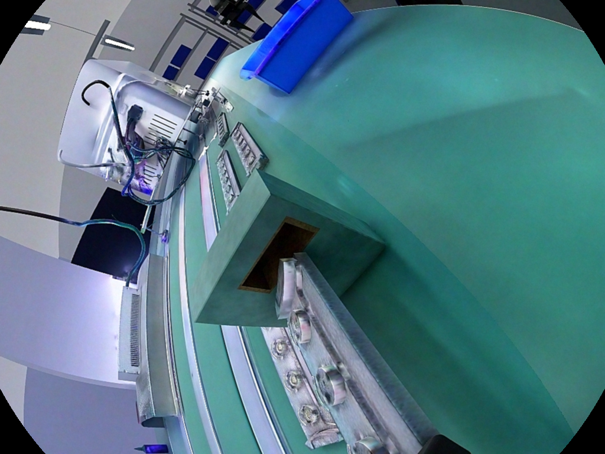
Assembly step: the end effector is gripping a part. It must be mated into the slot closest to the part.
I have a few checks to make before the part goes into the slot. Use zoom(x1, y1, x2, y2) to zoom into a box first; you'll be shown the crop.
zoom(110, 134, 430, 454)
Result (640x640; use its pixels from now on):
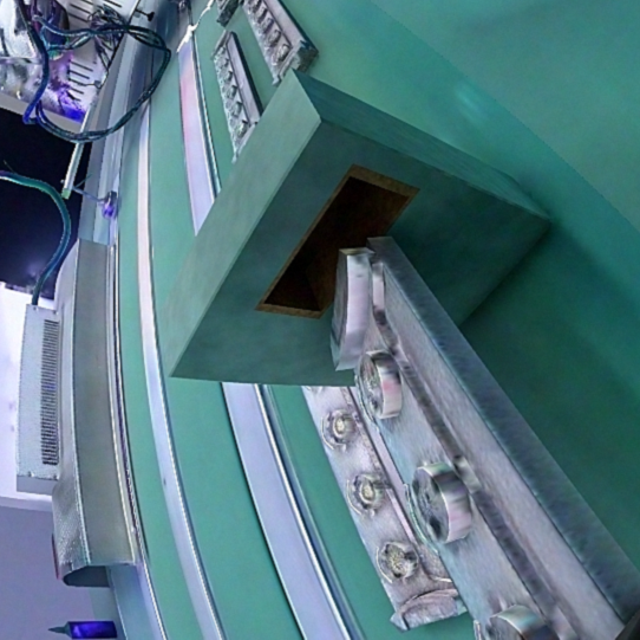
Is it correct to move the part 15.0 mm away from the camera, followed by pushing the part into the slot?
Not yet. That move goes the wrong way. Swing the part's rear end 13° away from the camera, pivoting on its leading end. Roll it 24° clockwise, as seen from its rear end. Shift the part 15.0 mm towards the camera. Then guide it straight in.
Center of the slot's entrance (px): [333, 252]
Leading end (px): [357, 299]
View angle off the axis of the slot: 49°
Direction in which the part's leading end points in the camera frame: [-0.35, -0.41, 0.84]
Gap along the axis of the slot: 5.5 mm
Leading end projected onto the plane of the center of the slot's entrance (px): [350, 284]
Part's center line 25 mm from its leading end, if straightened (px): [395, 375]
